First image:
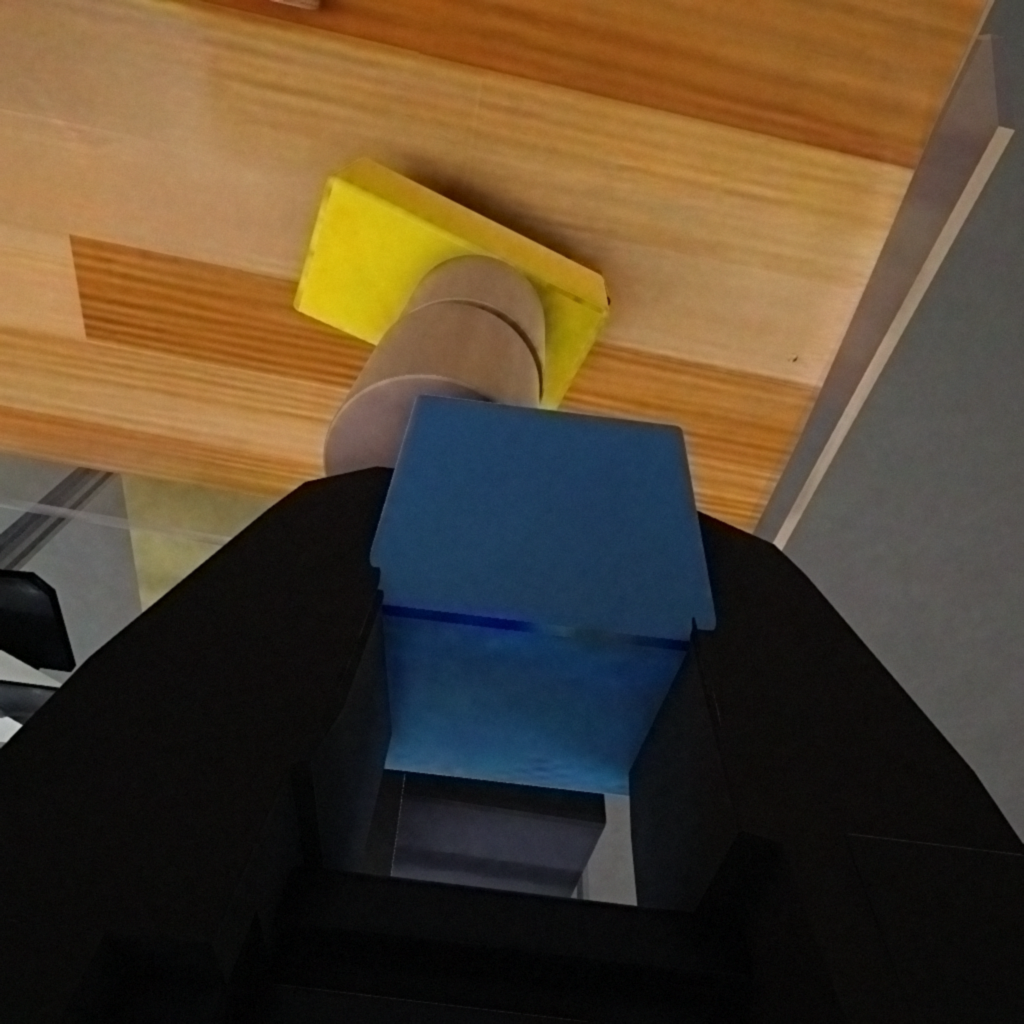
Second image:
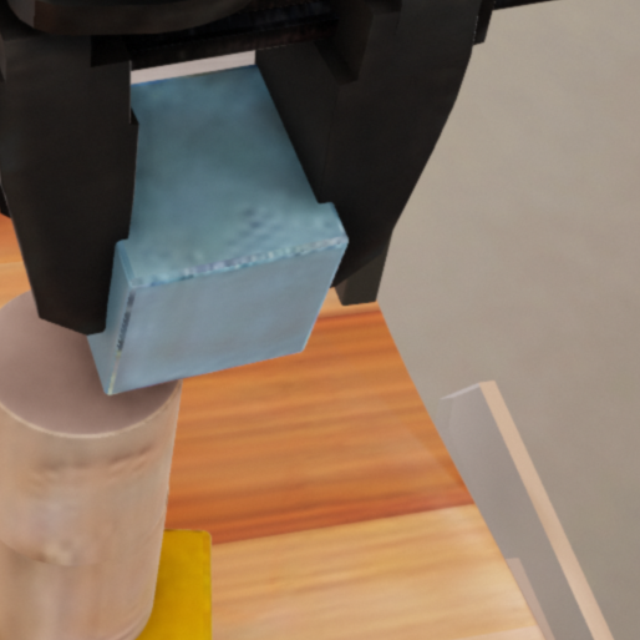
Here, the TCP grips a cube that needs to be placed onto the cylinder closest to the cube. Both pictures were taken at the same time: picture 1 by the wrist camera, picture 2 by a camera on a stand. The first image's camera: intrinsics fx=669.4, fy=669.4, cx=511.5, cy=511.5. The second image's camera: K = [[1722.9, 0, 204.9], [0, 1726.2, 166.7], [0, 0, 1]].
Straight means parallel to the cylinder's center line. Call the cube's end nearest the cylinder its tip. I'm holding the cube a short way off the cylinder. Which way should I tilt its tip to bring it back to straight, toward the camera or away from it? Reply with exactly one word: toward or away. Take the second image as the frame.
toward
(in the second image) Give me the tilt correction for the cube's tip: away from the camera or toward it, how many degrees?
Toward the camera, 10.9°
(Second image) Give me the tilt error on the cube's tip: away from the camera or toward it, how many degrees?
Away from the camera, 10.9°
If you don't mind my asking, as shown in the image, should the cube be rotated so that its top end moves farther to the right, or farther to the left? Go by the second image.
Its top end should move 3.2° farther to the left.
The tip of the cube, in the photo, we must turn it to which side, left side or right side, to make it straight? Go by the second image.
right
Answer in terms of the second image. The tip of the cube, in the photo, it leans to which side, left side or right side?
left
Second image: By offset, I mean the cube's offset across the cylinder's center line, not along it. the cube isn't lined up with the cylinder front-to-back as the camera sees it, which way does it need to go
forward, toward the camera
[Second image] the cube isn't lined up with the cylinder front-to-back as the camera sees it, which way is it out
back, away from the camera
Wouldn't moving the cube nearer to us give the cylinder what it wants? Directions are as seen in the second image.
Yes
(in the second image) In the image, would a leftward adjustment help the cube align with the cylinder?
Yes
